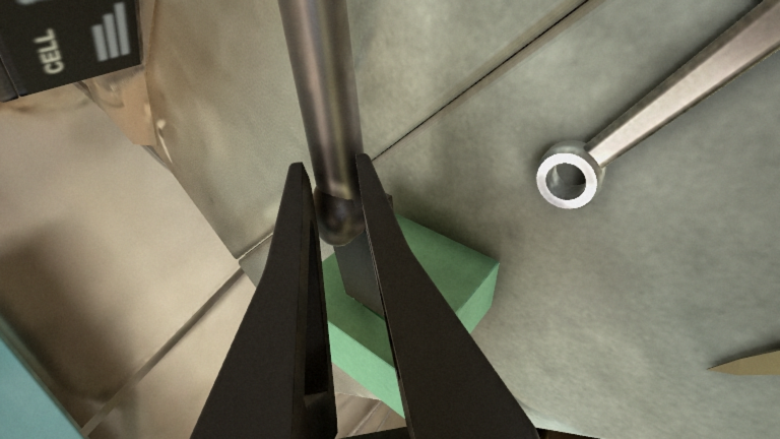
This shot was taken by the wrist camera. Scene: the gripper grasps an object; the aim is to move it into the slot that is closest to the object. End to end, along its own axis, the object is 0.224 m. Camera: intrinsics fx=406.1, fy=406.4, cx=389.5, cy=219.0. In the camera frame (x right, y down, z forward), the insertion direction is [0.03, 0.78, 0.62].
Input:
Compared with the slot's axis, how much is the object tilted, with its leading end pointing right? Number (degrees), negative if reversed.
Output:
3
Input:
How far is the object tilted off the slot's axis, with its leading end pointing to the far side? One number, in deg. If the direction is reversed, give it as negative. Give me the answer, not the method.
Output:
-1
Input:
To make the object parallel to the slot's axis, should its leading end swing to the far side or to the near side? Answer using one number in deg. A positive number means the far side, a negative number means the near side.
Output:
1
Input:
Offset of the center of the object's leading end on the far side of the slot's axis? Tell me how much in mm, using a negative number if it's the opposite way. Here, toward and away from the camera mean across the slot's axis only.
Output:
-5.9
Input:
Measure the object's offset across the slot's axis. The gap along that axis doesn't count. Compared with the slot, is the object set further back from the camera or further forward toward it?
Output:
Further forward
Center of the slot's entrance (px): (373, 307)
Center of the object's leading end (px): (373, 309)
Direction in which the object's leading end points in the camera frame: [0.09, 0.78, 0.62]
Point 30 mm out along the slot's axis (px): (368, 256)
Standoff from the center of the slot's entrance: 5.6 mm
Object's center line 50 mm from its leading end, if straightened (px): (365, 212)
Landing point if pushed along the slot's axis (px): (374, 318)
